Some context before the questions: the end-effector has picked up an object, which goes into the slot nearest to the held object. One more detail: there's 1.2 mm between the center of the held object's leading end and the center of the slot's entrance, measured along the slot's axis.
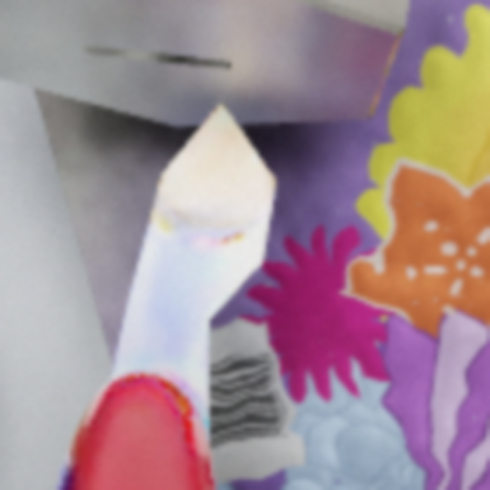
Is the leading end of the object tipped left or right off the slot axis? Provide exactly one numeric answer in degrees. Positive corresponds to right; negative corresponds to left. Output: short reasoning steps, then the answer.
Leading end at (222,104)
30 mm back along its center line: (198,367)
If it were straight, that would be at (178,365)
The difference has a component of 20.1 px right
At about 8.85 px/mm, that's 20.1 / 8.85 = 2.3 mm
Its back end leans asin(2.3 / 30) = 4° that way, so its leading end points left
Answer: -4
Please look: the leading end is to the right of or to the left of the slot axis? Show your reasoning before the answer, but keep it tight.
Leading end at (222,104), slot at (156,57)
Gap along the axis ≈ 1.2 mm
Pushed straight in, it lands at (224,94)
Its miss has a component of 72.6 px right
Scale that way ≈ 9.18 px/mm
Offset = 72.6 / 9.18 = 7.9 mm
Answer: Right
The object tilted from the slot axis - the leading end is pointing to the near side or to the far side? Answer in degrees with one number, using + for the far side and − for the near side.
-1
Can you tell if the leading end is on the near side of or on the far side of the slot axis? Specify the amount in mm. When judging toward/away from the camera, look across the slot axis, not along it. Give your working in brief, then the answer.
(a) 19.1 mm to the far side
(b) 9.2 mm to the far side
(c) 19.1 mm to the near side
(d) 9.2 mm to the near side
Leading end at (222,104), slot at (156,57)
Gap along the axis ≈ 1.2 mm
Pushed straight in, it lands at (224,94)
Its miss has a component of 26.2 px to the far side
Scale that way ≈ 2.85 px/mm
Offset = 26.2 / 2.85 = 9.2 mm
Answer: b
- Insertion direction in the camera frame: [0.17, -0.99, 0.00]
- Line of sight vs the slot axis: 72°
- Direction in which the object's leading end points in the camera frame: [0.09, -1.00, -0.01]
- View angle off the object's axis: 75°
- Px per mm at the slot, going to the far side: 3.1
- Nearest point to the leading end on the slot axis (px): (154,68)
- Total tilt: 4°
